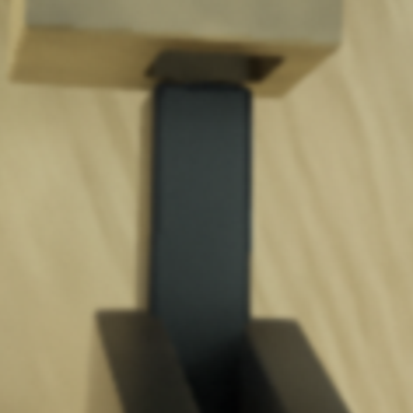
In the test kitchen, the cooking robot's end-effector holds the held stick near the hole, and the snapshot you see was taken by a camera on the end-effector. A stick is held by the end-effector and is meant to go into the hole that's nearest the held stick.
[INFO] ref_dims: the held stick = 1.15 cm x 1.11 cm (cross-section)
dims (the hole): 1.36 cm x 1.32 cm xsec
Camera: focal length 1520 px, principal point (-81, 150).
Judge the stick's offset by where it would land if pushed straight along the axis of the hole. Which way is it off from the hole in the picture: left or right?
Left
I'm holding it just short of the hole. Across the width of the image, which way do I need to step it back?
To the right.
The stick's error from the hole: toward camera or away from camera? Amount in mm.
Away from camera, 7 mm.
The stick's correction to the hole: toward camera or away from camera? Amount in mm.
Toward camera, 7 mm.
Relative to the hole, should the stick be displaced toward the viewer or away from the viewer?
Toward the viewer
